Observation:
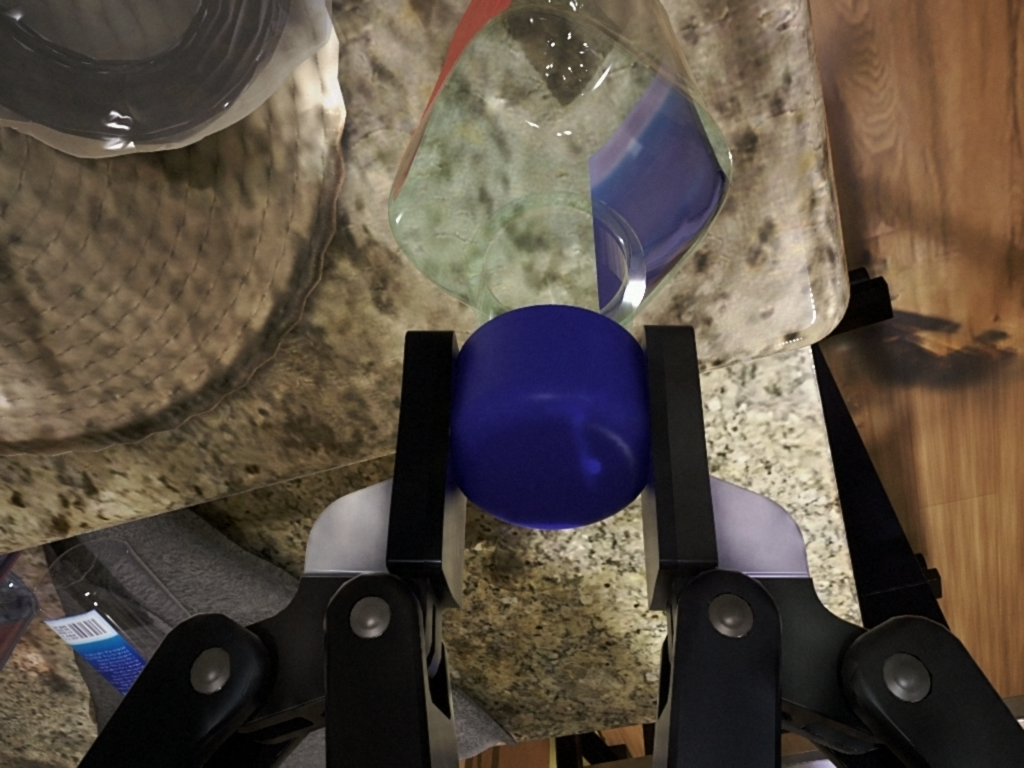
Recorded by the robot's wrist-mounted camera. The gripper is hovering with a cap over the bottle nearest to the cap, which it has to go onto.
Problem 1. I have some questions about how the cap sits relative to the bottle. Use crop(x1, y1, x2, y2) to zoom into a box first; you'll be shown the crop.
crop(350, 190, 720, 560)
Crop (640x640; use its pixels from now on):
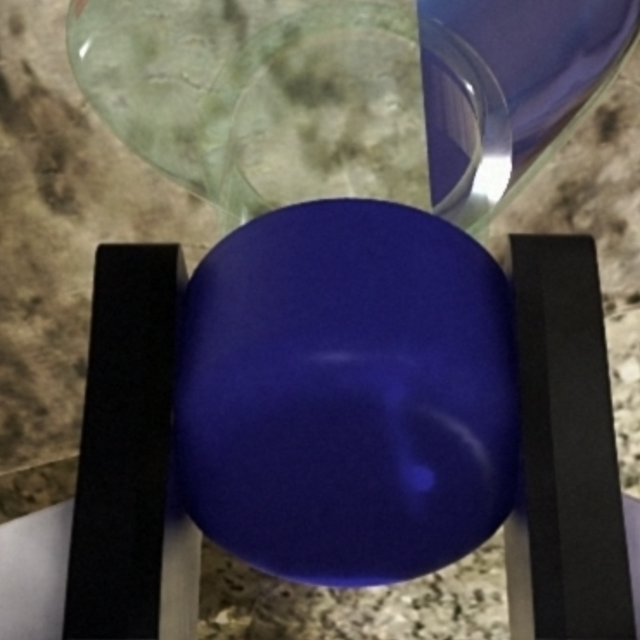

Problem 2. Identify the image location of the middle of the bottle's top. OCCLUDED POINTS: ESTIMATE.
x=352, y=226

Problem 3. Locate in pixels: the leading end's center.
x=348, y=330

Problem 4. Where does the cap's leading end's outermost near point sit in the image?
x=349, y=194

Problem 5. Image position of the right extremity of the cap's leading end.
x=518, y=332

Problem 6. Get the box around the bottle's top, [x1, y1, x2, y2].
[217, 102, 490, 336]

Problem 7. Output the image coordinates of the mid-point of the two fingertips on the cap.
x=347, y=288

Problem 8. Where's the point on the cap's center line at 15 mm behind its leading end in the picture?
x=346, y=450

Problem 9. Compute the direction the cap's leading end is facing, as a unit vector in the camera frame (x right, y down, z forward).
[0.04, -0.68, 0.73]

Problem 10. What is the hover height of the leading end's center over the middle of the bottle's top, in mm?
6.4

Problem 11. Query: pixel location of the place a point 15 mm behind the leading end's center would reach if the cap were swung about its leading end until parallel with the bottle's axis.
x=346, y=437

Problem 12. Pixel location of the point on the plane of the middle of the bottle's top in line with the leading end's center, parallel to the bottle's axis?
x=348, y=290

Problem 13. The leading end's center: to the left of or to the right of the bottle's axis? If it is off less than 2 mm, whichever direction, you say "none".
none

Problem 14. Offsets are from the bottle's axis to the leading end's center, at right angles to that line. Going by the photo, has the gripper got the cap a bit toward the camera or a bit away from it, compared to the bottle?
A bit away from the camera, 7.3 mm.

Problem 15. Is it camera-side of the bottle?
No.

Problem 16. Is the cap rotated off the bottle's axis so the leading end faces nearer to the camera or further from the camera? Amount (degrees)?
6.0° nearer

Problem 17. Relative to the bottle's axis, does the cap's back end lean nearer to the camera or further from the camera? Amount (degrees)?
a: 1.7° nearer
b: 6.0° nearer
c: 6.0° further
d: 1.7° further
c
